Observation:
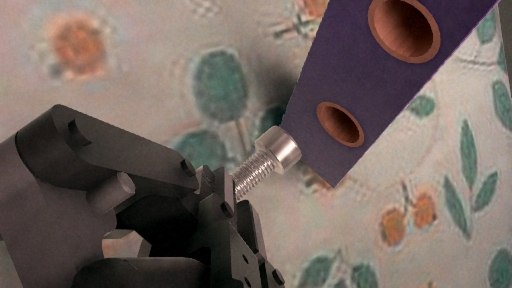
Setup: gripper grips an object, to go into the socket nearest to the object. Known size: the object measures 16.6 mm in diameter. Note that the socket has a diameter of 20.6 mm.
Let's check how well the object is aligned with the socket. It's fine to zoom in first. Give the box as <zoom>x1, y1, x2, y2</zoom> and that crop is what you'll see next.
<zoom>150, 0, 420, 270</zoom>
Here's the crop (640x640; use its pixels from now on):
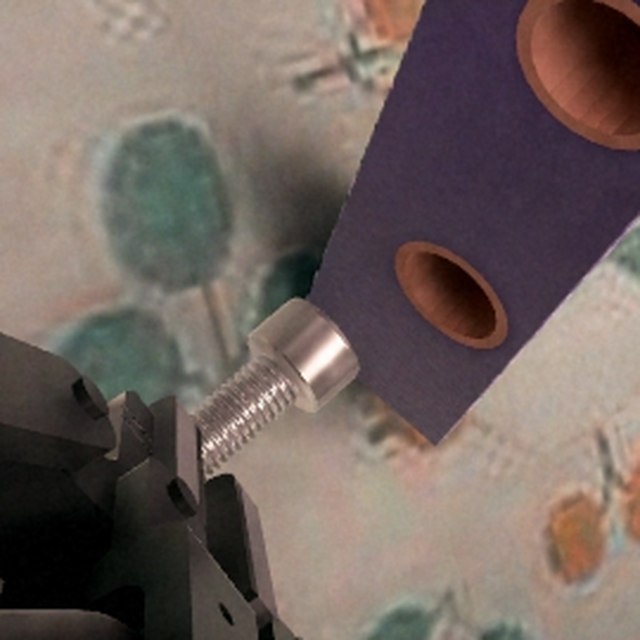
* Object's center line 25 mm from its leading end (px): (213, 432)
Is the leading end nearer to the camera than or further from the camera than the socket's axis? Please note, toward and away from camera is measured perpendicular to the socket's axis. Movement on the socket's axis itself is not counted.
Nearer
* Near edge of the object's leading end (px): (336, 322)
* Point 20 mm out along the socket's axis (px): (381, 367)
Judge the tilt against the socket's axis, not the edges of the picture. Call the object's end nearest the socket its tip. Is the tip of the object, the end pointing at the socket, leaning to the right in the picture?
Yes
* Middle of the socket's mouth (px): (449, 296)
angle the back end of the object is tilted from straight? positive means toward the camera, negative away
-6°
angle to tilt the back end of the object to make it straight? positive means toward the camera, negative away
+6°
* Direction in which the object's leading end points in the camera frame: [0.74, -0.62, 0.27]
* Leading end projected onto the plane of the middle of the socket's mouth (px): (432, 228)
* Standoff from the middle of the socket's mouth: 28.8 mm
